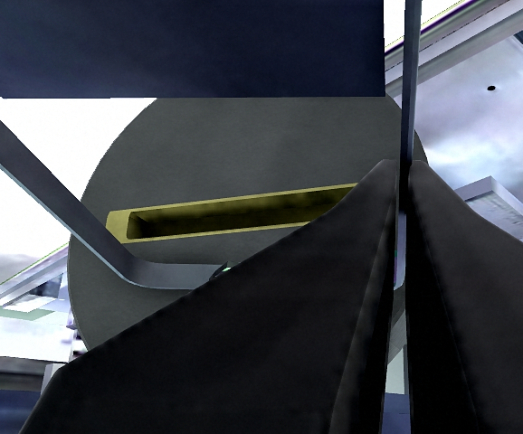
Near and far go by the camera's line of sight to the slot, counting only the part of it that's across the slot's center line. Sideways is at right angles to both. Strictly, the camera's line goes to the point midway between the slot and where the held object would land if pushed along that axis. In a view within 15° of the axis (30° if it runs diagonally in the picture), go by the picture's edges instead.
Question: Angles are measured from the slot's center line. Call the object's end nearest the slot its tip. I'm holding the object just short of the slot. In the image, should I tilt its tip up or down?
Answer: Up
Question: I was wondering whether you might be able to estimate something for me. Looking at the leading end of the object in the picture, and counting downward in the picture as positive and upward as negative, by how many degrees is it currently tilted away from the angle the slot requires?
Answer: +11°
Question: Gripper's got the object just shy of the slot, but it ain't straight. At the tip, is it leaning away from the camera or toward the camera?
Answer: Away
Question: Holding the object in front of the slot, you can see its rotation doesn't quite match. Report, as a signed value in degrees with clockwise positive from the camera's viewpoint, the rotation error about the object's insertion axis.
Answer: +2 degrees
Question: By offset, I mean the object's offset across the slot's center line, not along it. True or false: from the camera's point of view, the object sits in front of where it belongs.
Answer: True
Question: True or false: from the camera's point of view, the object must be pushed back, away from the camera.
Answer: True
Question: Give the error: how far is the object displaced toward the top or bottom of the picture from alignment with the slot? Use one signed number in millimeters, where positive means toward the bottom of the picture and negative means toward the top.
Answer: +9.7 mm
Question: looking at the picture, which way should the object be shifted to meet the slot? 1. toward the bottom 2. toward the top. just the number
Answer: 2
